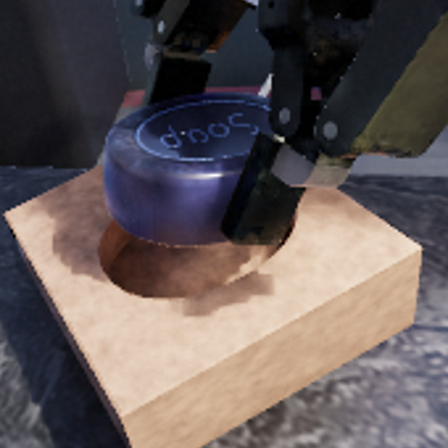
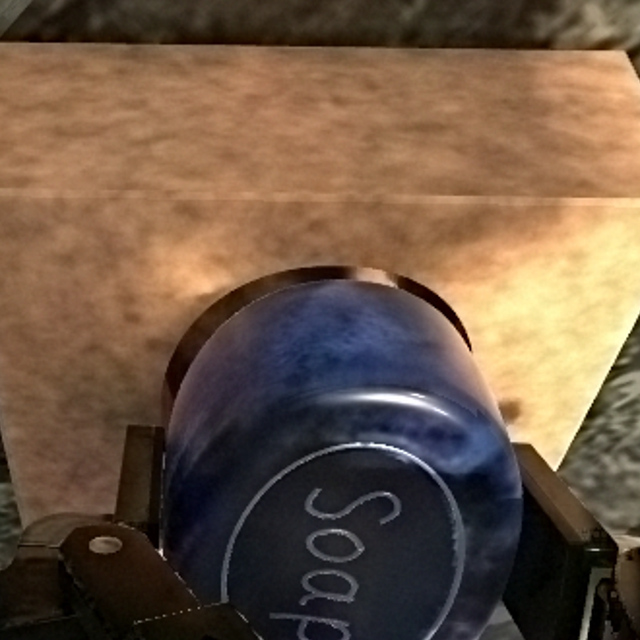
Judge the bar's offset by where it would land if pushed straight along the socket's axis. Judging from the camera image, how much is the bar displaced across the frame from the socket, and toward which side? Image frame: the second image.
0.7 mm toward the right

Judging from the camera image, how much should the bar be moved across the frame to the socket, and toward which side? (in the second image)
0.7 mm toward the left

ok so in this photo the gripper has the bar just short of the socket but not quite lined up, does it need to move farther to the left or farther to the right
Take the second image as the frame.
farther to the left

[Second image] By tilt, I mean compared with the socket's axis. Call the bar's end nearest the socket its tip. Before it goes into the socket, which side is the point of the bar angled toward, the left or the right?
It's angled toward the left.

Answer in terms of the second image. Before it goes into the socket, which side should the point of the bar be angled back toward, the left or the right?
It should be angled back toward the right.

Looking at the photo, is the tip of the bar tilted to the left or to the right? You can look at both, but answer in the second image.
To the left.

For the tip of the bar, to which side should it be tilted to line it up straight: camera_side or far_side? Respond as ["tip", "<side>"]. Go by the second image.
["tip", "camera_side"]

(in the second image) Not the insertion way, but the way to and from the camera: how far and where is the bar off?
5.4 mm too close to the camera
